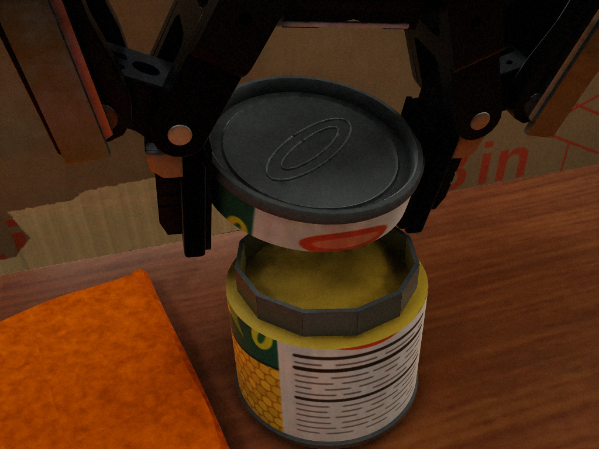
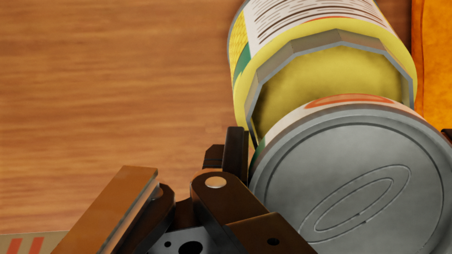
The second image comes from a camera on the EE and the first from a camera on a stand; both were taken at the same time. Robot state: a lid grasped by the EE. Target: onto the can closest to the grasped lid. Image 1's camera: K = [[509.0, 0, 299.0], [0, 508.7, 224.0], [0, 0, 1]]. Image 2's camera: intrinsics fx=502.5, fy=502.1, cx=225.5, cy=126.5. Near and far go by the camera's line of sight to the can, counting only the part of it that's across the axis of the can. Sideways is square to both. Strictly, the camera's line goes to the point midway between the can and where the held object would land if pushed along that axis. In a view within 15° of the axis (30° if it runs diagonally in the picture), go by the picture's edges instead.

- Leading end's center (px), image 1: x=306, y=172
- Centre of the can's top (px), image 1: x=325, y=252
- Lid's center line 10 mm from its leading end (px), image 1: x=311, y=146
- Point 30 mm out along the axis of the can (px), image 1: x=325, y=162
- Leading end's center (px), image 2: x=347, y=189
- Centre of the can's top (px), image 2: x=330, y=117
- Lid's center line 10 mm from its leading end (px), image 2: x=352, y=206
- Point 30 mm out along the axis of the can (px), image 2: x=352, y=179
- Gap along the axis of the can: 21 mm
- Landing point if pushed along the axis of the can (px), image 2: x=332, y=146
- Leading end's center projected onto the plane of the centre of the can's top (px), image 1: x=308, y=232
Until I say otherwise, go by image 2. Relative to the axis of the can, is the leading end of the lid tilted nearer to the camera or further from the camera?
Further
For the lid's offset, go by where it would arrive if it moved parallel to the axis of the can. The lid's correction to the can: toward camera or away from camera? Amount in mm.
Toward camera, 12 mm.
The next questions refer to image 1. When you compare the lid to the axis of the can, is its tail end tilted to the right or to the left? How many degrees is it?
10° right
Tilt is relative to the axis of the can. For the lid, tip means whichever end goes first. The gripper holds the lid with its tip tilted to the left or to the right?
The tip is tilted to the left.
